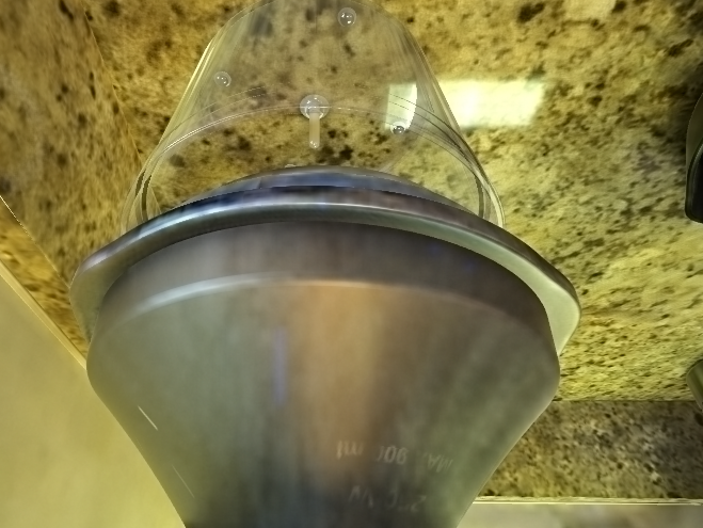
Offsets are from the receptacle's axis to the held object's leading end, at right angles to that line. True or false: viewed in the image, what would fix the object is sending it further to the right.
False
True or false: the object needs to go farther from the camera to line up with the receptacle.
True
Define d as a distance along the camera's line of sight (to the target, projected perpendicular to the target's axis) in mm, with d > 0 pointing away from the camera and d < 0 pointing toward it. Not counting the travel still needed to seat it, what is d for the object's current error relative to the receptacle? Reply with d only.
-6
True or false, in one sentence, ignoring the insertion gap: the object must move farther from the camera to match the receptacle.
True, it must move farther from the camera.
